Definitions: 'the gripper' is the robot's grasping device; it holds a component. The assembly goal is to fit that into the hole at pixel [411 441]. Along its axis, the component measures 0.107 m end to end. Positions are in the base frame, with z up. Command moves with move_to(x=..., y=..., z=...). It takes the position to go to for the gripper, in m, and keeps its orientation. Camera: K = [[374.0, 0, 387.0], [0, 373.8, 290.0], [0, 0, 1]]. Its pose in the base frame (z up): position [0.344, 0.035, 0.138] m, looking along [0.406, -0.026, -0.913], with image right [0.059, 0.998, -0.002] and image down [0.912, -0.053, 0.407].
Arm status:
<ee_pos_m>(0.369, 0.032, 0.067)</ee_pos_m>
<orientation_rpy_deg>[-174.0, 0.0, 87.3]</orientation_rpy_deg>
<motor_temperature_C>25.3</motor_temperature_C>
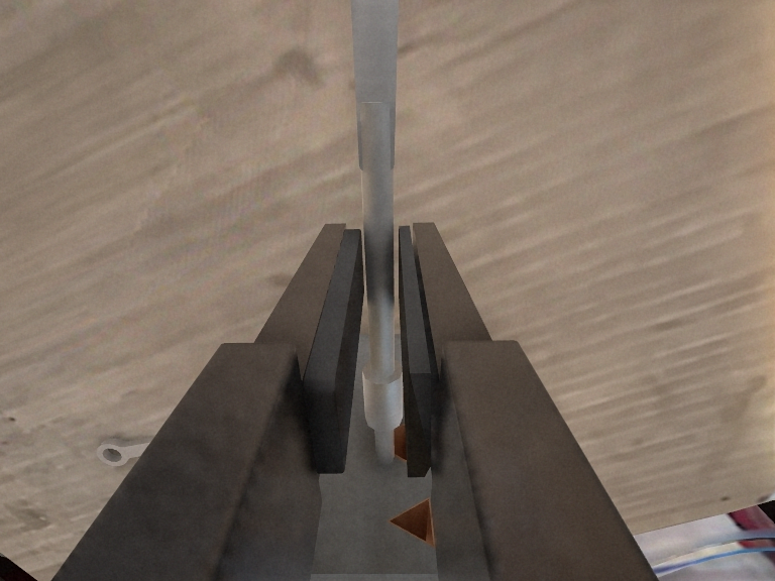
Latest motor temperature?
25.3 C
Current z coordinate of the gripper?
0.067 m
